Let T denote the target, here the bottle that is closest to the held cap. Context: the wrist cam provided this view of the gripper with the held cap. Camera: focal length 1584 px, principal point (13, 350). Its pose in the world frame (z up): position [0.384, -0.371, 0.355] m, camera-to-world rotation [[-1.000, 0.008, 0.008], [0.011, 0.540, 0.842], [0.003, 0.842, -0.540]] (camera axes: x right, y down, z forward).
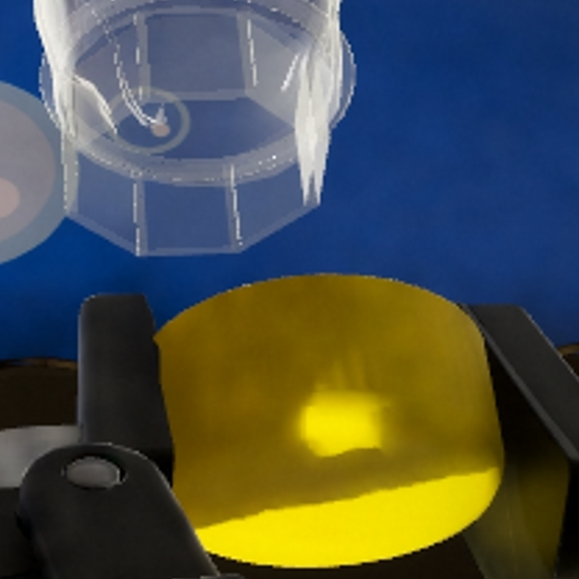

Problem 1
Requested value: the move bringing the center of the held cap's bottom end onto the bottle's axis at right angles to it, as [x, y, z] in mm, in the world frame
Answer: [10.6, -2.5, 0.0]
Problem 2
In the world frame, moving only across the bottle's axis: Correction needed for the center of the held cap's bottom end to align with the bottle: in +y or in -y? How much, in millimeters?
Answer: 2.5 mm -y
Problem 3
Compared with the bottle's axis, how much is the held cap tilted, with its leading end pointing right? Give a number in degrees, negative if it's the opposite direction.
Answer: 0.2
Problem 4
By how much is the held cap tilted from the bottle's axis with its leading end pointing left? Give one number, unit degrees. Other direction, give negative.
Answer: -0.2
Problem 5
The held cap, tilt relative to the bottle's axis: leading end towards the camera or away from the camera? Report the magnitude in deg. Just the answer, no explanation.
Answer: 0.4° towards
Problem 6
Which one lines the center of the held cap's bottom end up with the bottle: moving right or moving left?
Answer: left
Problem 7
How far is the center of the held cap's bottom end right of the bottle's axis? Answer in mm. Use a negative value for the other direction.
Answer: 10.0
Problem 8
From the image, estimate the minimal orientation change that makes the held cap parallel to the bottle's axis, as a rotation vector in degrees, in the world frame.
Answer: [0, 0, 0]
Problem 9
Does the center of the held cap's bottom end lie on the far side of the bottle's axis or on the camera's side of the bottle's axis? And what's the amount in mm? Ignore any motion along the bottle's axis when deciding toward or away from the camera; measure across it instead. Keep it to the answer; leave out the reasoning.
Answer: 4.3 mm to the far side
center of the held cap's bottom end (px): (309, 366)
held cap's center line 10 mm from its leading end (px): (319, 451)
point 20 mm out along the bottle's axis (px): (206, 331)
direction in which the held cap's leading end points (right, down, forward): [0.00, -0.85, 0.53]
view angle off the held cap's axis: 58.9°
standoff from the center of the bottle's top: 22.7 mm
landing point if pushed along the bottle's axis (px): (288, 192)
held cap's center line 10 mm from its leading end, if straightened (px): (319, 451)
